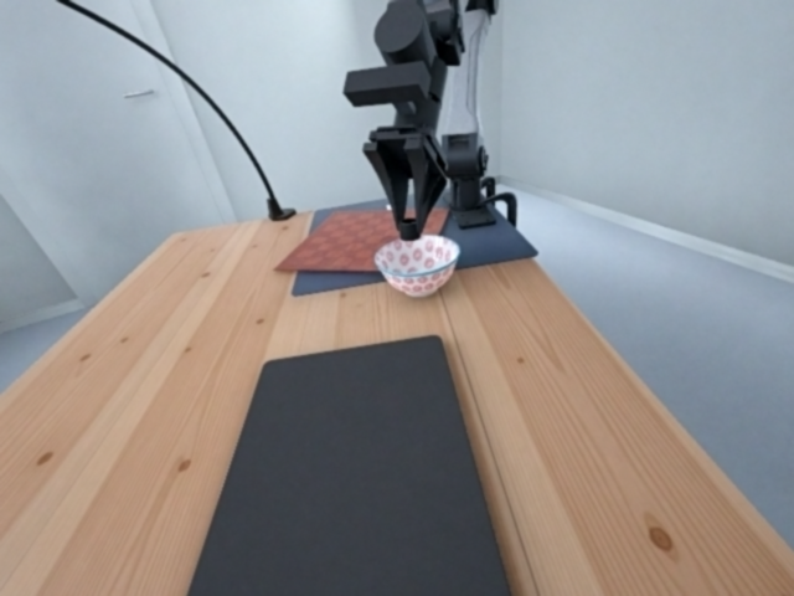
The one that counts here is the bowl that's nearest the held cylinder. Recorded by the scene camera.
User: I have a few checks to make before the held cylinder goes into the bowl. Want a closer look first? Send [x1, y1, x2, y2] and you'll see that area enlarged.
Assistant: [370, 170, 520, 320]
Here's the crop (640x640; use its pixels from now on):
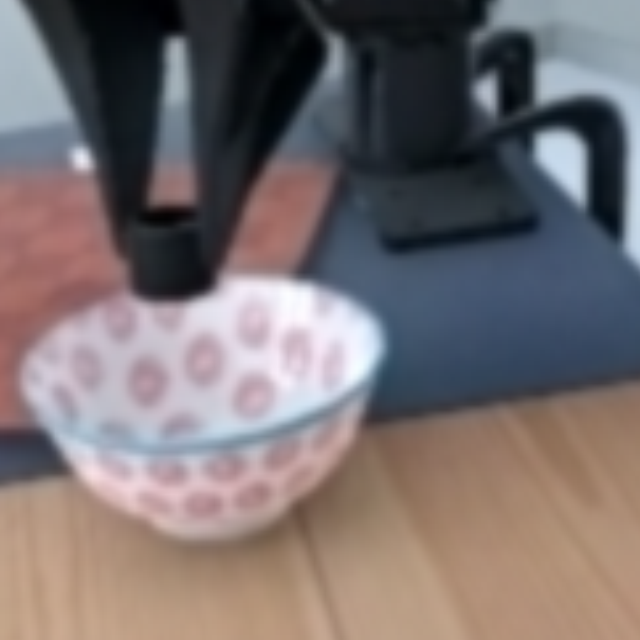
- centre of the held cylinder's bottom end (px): (173, 290)
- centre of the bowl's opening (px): (201, 352)
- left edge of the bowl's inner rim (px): (29, 375)
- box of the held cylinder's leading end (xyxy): [129, 275, 218, 305]
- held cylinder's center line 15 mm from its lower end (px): (170, 245)
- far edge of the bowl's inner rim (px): (191, 281)
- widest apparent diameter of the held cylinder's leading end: 89 px
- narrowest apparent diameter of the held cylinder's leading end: 29 px
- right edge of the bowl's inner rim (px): (375, 330)
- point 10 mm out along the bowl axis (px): (198, 325)
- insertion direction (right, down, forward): [0.14, 0.82, 0.55]
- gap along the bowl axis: 22 mm
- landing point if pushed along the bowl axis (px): (181, 350)
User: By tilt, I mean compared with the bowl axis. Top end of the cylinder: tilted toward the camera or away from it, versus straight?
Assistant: Away
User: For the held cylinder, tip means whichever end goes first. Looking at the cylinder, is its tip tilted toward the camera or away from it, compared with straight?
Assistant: toward
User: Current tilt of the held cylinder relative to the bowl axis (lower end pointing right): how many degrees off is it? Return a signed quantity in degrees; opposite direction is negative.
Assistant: -4
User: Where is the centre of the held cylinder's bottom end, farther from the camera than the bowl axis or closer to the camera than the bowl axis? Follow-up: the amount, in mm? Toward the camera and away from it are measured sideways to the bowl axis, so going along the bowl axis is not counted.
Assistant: Can't tell exactly from this view: probably between 8 mm closer and 8 mm farther. I'd look again from closer, or from another side.
